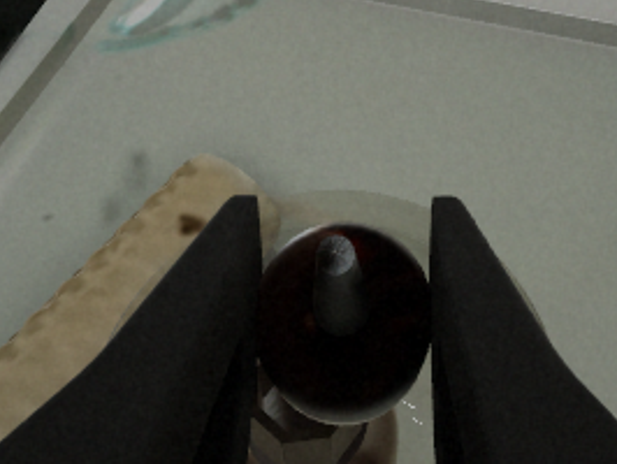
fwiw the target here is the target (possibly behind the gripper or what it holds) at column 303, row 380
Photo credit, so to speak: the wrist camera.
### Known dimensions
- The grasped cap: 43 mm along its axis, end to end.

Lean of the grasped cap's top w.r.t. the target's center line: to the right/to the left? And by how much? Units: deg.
Left, 2 deg
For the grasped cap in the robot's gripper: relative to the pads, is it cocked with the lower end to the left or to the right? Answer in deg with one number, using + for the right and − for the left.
0
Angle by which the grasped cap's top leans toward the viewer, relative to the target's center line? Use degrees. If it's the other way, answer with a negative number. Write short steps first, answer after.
If it were straight, the grasped cap would be seen about 25° from end-on
It's seen about 8° from end-on
Its top leans 25 - 8 = 17° toward the viewer, so its lower end points away from the viewer
So: 17
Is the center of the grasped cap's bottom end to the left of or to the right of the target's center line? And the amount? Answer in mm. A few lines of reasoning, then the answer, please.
Lower end at (345, 333), target at (303, 380)
Gap along the axis ≈ 11.6 mm
Pushed straight on, it lands at (347, 374)
Its miss has a component of 44.5 px to the right
Scale that way ≈ 7.59 px/mm
Offset = 44.5 / 7.59 = 5.9 mm
So: Right, 5.9 mm
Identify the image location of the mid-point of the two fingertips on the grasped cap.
(345, 234)
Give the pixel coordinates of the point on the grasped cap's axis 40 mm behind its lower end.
(335, 260)
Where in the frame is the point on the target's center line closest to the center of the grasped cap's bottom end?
(298, 339)
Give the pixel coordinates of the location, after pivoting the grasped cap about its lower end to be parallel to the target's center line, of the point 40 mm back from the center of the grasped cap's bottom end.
(337, 139)
